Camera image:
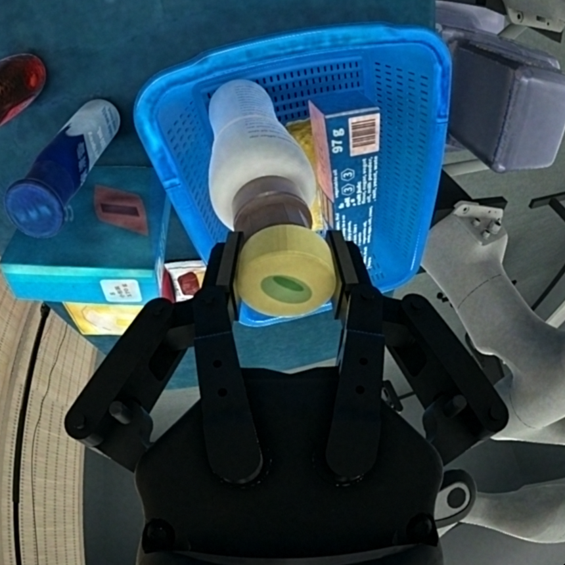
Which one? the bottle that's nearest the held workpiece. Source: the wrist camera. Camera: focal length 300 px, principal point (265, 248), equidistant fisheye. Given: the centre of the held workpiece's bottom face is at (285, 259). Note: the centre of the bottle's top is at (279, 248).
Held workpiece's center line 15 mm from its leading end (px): (286, 284)
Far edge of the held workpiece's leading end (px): (292, 288)
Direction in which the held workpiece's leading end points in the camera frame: [0.02, -0.67, 0.75]
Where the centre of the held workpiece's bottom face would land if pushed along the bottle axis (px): (280, 240)
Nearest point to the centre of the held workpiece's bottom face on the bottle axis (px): (284, 267)
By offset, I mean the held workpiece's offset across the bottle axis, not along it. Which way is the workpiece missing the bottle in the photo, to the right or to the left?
It's missing it to the right.
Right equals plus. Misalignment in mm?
1.4 mm
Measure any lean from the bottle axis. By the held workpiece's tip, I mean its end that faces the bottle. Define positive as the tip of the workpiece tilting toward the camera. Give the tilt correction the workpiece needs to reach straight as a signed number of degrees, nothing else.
5
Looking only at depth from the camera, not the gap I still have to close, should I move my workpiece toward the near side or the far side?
Toward the far side.
